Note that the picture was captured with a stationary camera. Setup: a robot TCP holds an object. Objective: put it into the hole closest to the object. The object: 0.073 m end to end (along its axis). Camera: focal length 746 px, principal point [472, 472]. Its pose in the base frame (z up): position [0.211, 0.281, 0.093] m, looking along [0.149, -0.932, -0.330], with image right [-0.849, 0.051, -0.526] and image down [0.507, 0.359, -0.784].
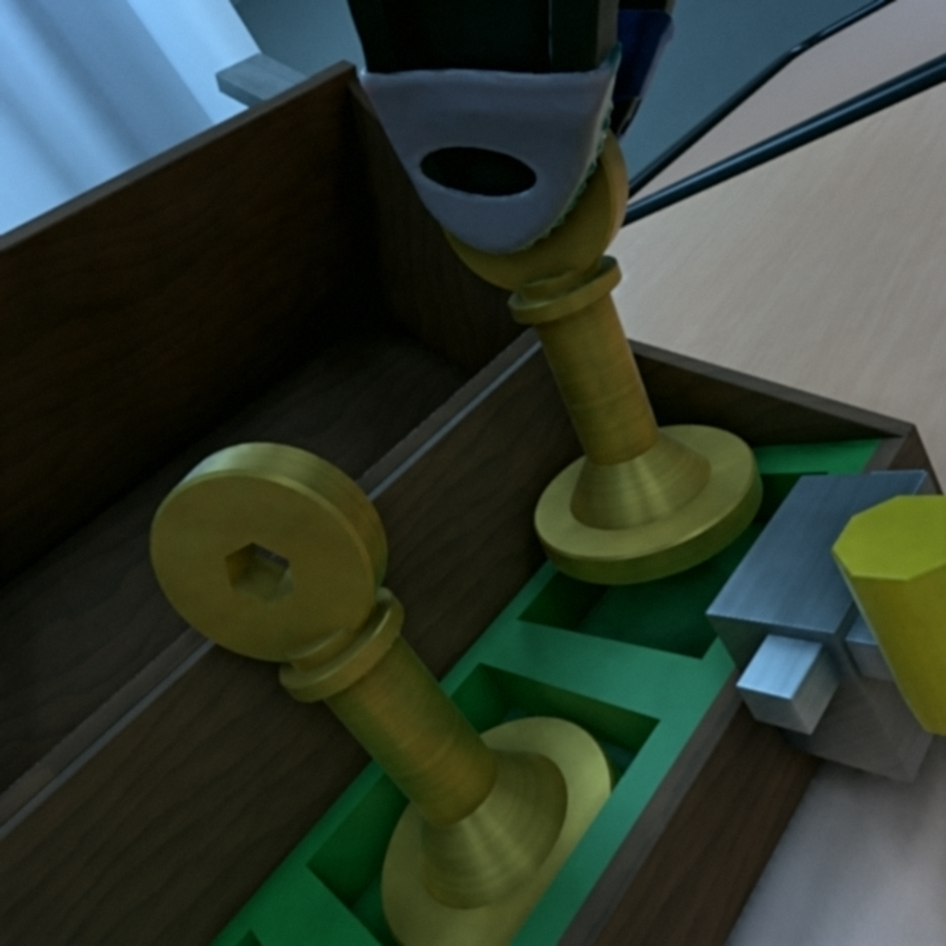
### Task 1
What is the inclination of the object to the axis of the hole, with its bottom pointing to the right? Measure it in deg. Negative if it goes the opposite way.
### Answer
-8
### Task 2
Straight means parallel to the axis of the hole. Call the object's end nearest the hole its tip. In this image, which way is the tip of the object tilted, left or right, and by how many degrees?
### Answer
Left, 8 degrees
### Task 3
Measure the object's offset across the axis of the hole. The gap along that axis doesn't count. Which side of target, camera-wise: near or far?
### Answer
Far.
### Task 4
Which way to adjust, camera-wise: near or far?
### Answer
Near.
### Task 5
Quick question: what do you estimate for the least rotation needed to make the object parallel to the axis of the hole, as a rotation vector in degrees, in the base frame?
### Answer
[5, 8, 0]
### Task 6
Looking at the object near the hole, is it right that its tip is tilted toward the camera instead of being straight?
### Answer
No
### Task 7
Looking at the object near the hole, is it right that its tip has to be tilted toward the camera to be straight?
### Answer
Yes
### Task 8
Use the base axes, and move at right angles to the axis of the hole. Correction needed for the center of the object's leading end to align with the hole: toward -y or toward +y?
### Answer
+y
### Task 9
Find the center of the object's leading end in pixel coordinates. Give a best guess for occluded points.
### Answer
[647, 511]
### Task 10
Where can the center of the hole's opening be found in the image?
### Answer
[663, 550]
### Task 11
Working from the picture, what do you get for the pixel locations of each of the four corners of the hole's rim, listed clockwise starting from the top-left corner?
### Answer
[637, 477], [830, 470], [702, 661], [514, 620]
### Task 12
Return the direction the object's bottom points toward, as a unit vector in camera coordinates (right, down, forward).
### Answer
[0.40, 0.81, 0.42]
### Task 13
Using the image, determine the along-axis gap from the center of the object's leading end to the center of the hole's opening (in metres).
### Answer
0.0058 m
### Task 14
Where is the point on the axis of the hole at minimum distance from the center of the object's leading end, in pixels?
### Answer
[648, 525]
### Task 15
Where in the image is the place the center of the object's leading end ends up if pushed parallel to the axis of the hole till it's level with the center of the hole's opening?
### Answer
[662, 535]
